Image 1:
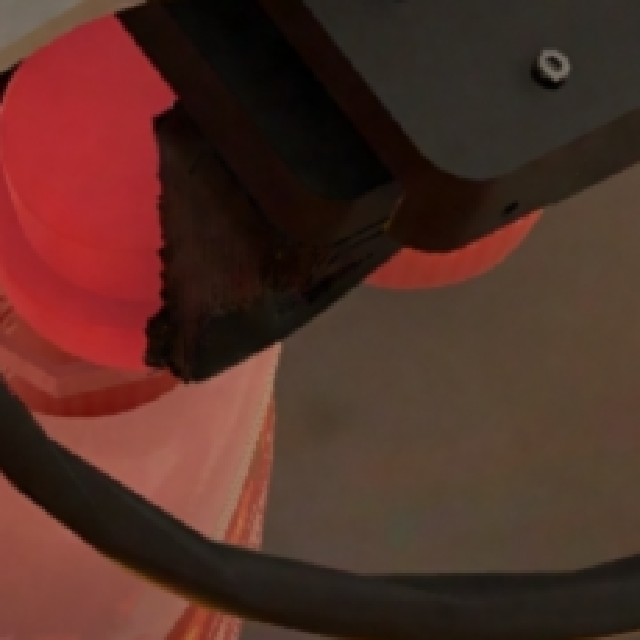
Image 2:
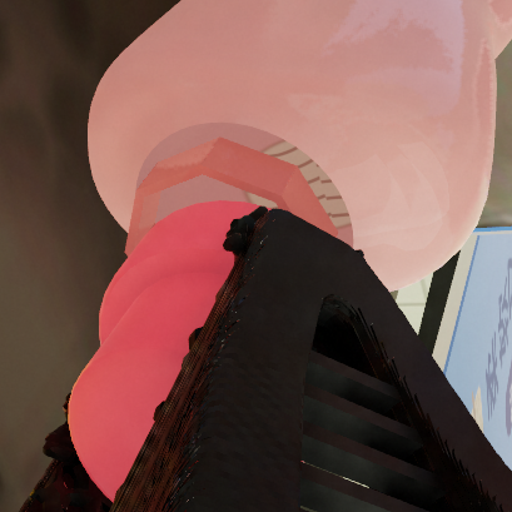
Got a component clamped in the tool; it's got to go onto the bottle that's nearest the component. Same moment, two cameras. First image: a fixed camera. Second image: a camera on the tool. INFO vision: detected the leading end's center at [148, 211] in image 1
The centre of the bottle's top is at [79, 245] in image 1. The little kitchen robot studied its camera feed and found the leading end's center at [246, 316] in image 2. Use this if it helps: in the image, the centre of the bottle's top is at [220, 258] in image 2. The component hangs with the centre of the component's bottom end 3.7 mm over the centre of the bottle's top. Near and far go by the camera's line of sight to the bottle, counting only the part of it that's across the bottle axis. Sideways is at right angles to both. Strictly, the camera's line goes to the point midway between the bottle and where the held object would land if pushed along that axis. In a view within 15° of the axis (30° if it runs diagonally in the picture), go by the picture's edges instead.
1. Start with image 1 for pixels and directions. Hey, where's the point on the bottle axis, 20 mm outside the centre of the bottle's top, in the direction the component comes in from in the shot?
[80, 190]
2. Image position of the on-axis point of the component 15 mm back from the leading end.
[137, 164]
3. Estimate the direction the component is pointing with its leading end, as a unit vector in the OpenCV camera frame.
[0.09, 0.38, 0.92]
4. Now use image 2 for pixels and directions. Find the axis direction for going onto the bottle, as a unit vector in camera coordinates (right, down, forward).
[0.31, -0.42, 0.85]
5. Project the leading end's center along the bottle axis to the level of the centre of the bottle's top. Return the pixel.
[254, 299]
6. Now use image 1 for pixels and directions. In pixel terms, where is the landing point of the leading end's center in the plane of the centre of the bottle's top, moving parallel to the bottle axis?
[148, 222]
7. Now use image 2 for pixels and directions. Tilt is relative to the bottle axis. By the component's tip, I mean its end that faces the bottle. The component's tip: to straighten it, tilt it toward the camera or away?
Toward, by 5°.
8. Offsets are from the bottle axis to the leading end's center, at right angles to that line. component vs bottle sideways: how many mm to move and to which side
7.0 mm, left
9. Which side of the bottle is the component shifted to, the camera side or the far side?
The far side, 3.8 mm.
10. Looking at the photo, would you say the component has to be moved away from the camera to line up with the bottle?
No
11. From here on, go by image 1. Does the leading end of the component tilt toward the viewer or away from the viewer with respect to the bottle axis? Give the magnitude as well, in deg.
2° toward
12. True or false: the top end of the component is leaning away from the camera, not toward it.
True
